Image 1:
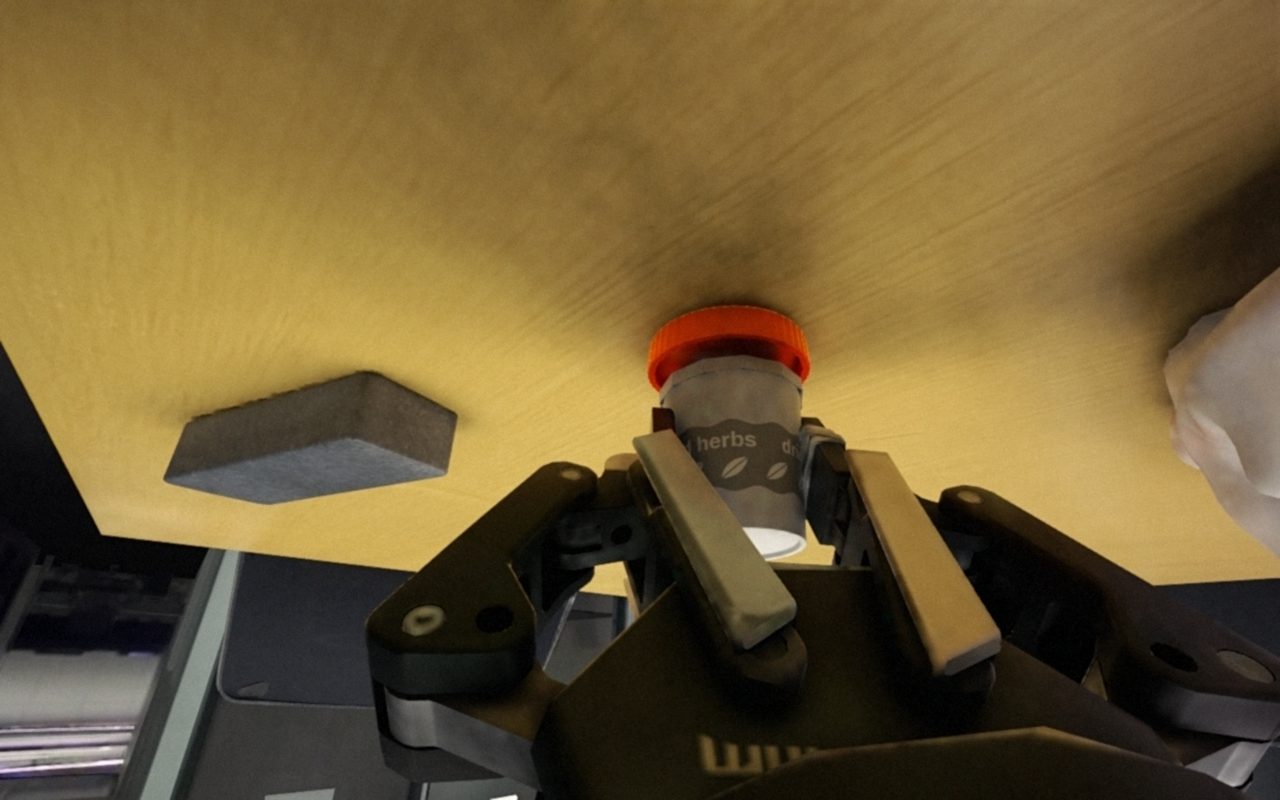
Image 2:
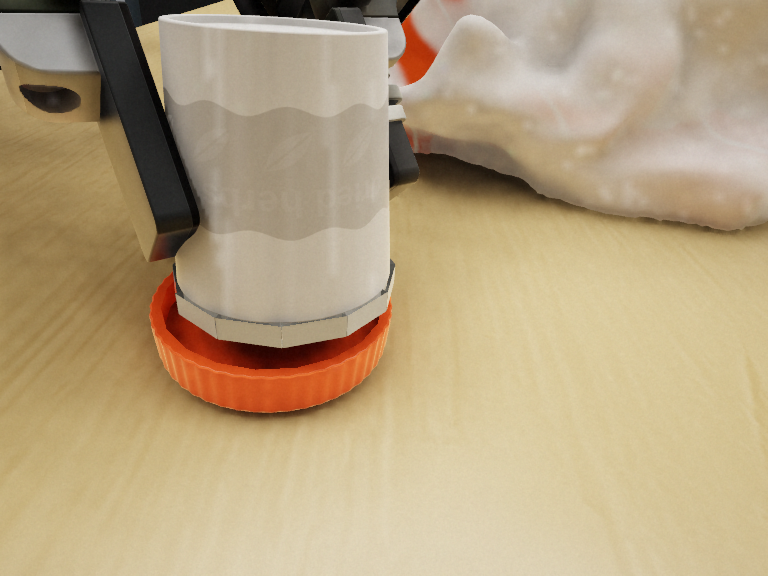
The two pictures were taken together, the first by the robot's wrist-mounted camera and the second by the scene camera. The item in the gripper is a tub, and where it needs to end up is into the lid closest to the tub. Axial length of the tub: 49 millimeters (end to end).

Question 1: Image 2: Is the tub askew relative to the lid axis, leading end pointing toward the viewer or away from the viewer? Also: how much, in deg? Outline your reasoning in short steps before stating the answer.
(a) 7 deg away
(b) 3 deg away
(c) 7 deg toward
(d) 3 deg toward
If it were straight, the tub would be seen about 57° from end-on
It's seen about 60° from end-on
Its tail end leans 60 - 57 = 3° away from the viewer, so its leading end points toward the viewer
Answer: d
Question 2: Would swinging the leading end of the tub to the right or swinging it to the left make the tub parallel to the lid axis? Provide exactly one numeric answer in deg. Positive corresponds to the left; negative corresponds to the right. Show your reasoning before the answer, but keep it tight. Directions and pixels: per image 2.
Leading end at [287, 283]
30 mm back along its center line: [282, 141]
If it were straight, that would be at [286, 144]
The difference has a component of 4.3 px to the left
At about 5.6 px/mm, that's 4.3 / 5.6 = 0.8 mm
Its tail end leans asin(0.8 / 30) = 2° that way, so its leading end points to the right
Answer: 2
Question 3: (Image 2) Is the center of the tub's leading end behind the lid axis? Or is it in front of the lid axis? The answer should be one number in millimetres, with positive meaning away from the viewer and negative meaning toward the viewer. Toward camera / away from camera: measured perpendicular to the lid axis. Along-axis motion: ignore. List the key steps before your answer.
Image 2: leading end at [287, 283], lid at [276, 296]
Image 1: leading end at [730, 394], lid at [727, 376]
Let g be the gap along the axis, d the offset away from image 2's camera, and s the offset to the right in image 2
s ≈ 2.5 mm
In image 2 it looks 2.8 mm out along the axis: 0.82 g + 0.57 d - 0.01 s = 2.8
In image 1 it looks 5.9 mm out along the axis: 0.89 g - 0.37 d + 0.28 s = 5.9
Solving: g = 4.9 mm, d = -2.2 mm
Answer: -2.2
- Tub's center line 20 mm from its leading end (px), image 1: [733, 450]
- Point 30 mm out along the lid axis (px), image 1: [730, 464]
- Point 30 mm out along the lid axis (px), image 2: [273, 165]
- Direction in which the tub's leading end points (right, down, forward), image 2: [-0.06, 0.86, 0.50]
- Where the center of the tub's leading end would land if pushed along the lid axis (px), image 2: [288, 302]
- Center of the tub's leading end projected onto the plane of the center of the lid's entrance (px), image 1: [729, 380]
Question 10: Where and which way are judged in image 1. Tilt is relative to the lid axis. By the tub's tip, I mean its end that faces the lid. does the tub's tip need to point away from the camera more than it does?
no
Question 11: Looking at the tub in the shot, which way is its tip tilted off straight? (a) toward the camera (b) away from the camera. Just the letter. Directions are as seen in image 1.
b
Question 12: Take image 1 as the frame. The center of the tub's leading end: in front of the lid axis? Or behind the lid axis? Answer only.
Behind
